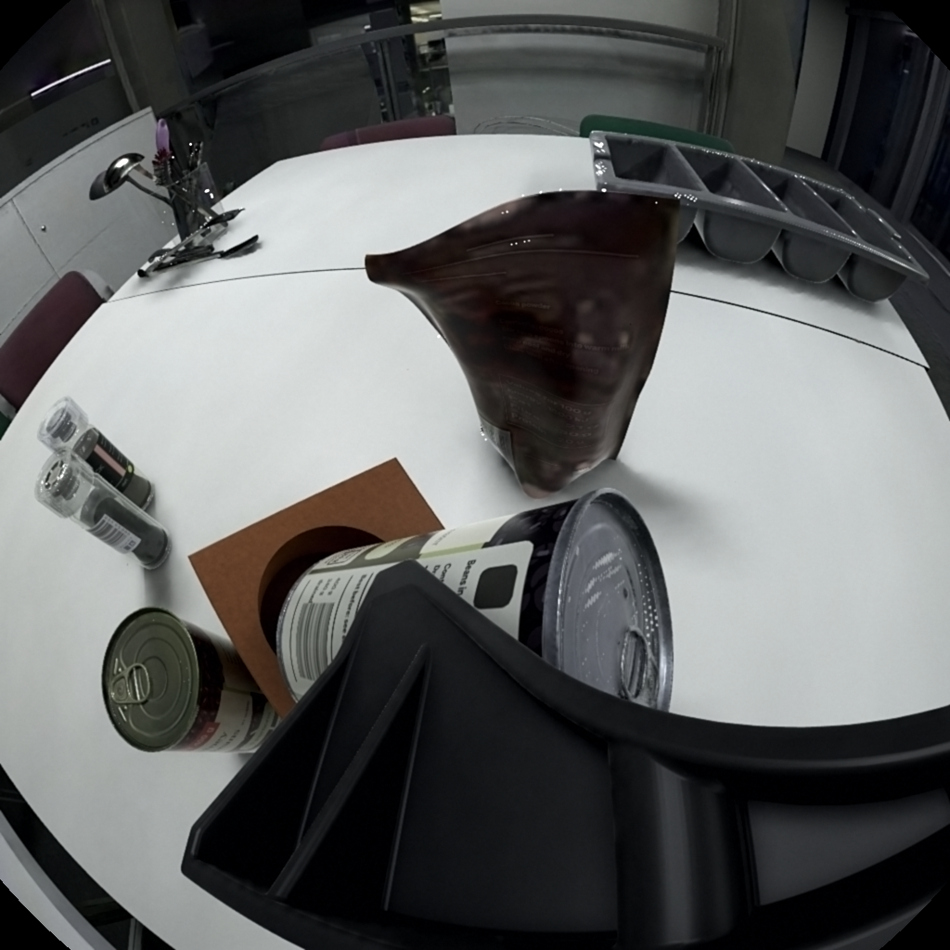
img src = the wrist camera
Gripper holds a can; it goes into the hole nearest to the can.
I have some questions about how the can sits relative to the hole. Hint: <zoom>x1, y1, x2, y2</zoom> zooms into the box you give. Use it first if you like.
<zoom>150, 360, 700, 910</zoom>
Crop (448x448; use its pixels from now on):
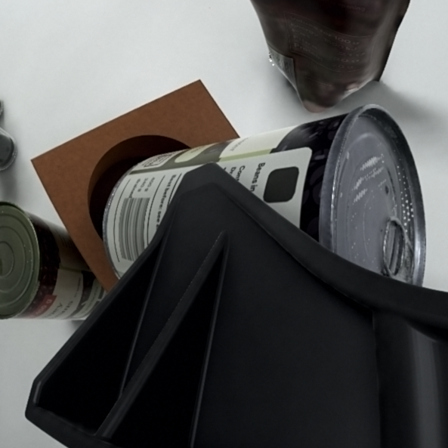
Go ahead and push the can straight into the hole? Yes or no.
No. Tilt the can's back end 25 deg left and 6 deg up in the image, pivoting on its leading end. Shift the can 5.8 mm left and 18.3 mm up in the image. Then slide it straight in.
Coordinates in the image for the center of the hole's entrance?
(156, 199)
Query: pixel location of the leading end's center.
(170, 230)
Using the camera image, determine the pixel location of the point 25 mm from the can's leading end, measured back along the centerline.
(204, 232)
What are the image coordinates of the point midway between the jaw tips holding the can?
(272, 227)
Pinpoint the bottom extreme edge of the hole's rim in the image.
(150, 268)
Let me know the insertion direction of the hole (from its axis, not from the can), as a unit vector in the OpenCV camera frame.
[-0.43, 0.47, 0.77]
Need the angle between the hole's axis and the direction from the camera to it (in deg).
15
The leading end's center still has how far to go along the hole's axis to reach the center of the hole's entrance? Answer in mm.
Hard to tell from nearly end-on: roughly 10 to 31 mm. A side view would help.
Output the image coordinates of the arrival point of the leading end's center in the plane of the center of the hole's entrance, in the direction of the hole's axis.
(164, 234)
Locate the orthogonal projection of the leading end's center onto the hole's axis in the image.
(162, 192)
